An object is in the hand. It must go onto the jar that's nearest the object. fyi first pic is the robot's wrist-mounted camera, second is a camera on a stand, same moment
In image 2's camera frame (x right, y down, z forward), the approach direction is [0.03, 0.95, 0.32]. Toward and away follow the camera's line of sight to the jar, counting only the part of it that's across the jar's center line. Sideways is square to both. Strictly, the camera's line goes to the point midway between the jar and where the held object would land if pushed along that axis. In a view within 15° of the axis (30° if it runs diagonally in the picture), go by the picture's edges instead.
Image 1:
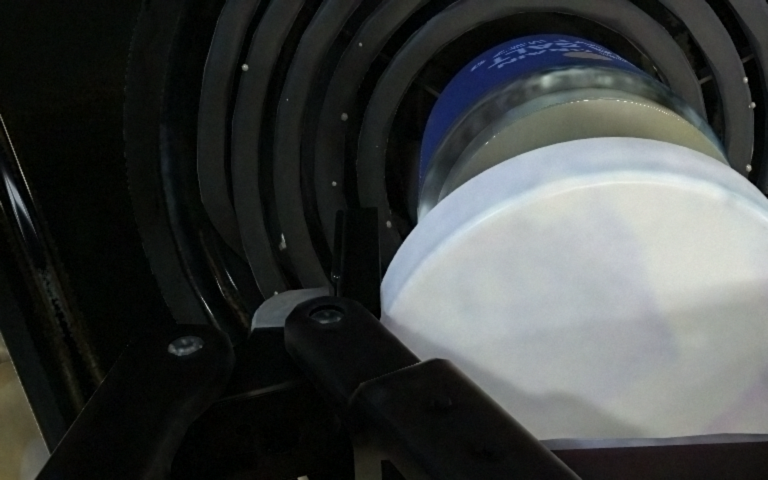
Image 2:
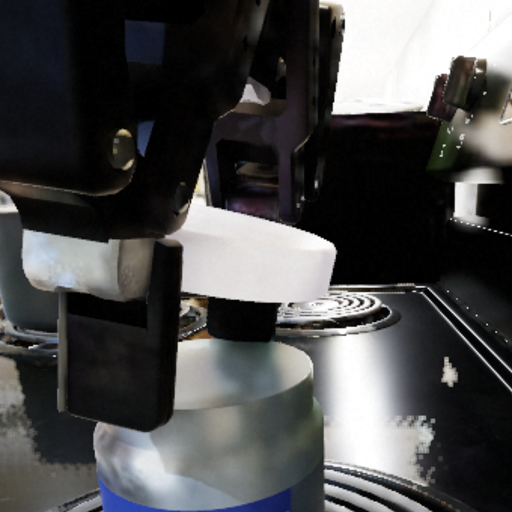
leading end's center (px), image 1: (581,328)
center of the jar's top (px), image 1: (589,254)
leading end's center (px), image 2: (198,263)
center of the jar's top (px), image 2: (208,365)
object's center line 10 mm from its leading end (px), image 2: (204,222)
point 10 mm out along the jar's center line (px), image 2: (205,331)
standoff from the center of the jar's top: 29.1 mm
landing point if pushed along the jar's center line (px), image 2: (208,373)
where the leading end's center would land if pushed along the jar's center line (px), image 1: (556,268)

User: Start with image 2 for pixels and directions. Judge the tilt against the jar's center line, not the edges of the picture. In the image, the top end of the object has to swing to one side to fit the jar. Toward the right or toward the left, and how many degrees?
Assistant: Toward the left, 14°

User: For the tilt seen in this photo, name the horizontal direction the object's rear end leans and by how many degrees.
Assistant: Right, 14°

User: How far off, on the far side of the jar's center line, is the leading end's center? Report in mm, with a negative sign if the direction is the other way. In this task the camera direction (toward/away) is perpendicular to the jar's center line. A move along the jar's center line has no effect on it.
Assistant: -6.7

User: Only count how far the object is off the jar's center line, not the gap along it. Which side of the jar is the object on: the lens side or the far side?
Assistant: the lens side
